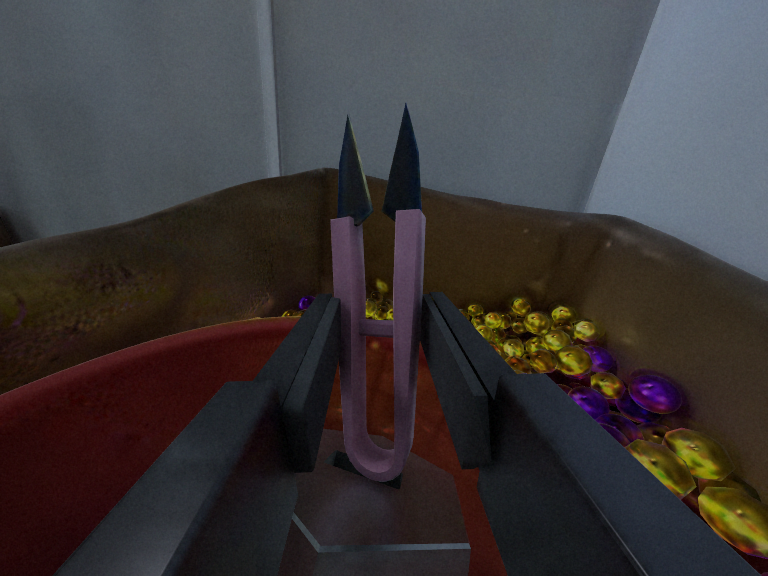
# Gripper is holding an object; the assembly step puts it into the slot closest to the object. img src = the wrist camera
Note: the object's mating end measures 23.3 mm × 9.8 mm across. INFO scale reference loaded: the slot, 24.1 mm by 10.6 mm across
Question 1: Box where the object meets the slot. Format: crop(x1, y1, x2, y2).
crop(160, 146, 590, 576)
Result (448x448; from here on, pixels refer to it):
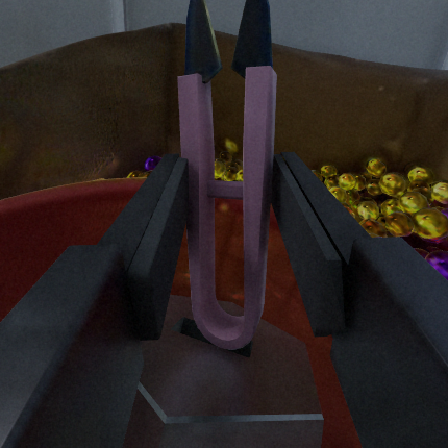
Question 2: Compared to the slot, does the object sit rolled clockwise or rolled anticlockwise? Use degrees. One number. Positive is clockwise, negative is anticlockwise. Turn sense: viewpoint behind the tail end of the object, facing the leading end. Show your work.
Across its leading end, its midline runs from (213, 332) to (244, 341)
Matched to the slot, that would run from (212, 334) to (245, 339)
So it's rolled about 9° clockwise
So: 9
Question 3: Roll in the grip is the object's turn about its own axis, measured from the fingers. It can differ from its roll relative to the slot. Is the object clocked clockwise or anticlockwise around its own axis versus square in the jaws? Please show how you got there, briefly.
Across its leading end, its midline runs from (213, 332) to (244, 341)
Square in the fingers, that would run from (211, 337) to (245, 336)
So it's rolled about 22° clockwise
So: Clockwise
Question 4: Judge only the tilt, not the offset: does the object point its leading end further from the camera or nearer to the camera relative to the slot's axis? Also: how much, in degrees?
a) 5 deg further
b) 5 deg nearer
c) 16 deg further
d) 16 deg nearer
c
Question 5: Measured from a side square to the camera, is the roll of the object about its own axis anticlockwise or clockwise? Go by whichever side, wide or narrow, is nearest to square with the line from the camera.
Clockwise
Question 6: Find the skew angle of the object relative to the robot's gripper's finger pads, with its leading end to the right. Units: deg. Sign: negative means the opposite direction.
0
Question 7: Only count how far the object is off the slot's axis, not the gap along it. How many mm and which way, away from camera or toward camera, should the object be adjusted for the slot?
2.8 mm away from the camera.
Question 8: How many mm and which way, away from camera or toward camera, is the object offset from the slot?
2.8 mm toward the camera.
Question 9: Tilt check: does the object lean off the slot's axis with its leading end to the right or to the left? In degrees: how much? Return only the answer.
Right, 12 deg
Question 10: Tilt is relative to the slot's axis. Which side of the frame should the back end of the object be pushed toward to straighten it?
Right
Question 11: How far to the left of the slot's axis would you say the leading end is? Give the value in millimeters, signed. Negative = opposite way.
-4.7
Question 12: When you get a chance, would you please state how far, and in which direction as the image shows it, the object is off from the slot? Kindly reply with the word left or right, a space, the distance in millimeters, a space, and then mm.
right 4.7 mm
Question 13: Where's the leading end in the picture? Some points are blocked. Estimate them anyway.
(228, 337)
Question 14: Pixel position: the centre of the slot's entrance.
(213, 335)
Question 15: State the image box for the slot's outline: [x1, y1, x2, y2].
[170, 316, 253, 358]
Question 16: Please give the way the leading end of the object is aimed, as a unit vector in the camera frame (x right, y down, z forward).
[0.01, 1.00, 0.01]
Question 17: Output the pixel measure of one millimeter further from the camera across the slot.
1.6
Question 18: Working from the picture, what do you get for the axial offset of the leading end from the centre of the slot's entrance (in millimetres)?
1.8 mm
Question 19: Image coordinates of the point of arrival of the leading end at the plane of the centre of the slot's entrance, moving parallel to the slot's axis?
(227, 344)
